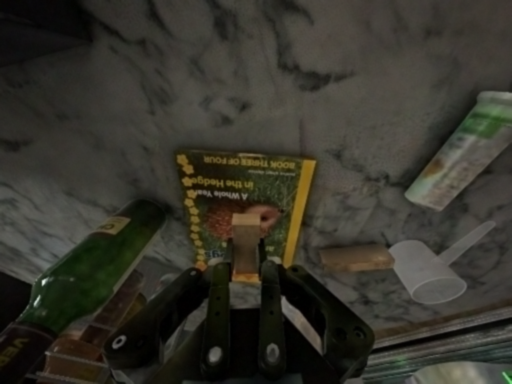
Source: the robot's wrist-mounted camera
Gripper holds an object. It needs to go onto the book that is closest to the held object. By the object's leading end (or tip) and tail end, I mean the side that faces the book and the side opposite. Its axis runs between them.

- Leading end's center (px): (246,240)
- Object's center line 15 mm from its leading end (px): (246,252)
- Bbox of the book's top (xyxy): [173, 150, 317, 285]
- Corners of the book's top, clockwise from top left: (173,150), (317,160), (286,285), (198,277)
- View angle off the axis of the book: 45 degrees
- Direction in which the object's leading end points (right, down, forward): [-0.04, -0.54, 0.84]
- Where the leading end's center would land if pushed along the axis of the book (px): (248,227)
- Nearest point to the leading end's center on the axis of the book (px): (240,247)
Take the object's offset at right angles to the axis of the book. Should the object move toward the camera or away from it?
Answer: away
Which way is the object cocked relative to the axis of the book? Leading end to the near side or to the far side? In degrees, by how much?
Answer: Near side, 1 degree
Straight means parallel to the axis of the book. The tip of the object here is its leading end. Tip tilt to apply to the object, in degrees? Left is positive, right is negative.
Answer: -6°
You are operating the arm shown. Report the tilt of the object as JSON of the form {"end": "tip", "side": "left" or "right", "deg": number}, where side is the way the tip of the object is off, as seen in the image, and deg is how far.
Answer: {"end": "tip", "side": "left", "deg": 6}
